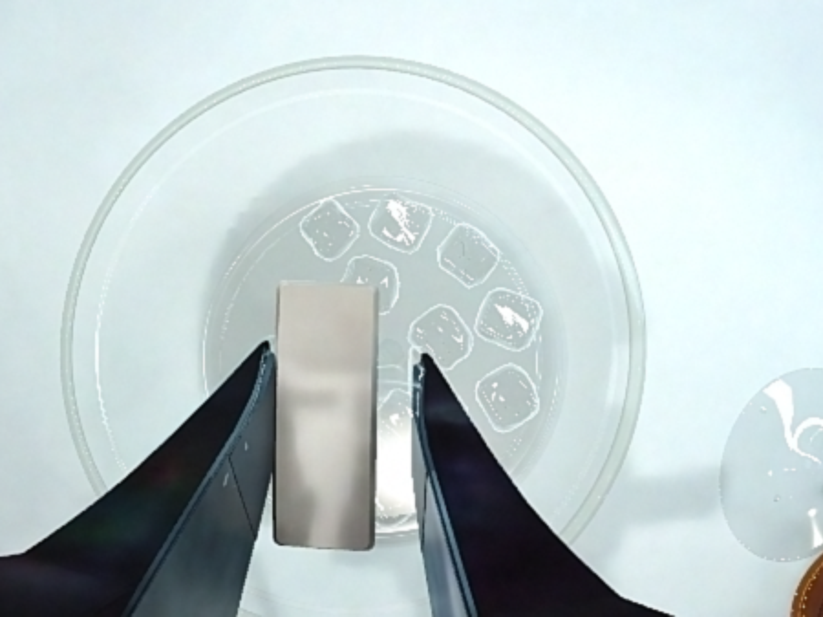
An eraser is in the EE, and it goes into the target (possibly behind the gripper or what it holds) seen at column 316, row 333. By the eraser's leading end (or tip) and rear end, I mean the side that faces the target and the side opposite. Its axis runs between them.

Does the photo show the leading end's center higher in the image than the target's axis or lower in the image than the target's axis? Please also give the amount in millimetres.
lower, 18 mm
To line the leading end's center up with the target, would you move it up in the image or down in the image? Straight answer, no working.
up
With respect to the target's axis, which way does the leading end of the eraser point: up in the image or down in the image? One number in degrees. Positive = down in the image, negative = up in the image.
-7
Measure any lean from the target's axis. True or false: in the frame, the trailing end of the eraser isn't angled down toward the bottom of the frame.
False
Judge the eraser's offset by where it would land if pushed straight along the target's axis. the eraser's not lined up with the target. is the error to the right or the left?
to the right
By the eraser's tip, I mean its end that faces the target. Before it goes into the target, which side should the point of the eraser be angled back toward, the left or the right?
It should be angled back toward the right.
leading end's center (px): (329, 413)
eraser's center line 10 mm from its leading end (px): (323, 420)
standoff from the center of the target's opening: 17 mm
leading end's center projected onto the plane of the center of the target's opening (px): (347, 412)
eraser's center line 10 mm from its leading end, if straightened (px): (315, 414)
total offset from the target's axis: 20 mm
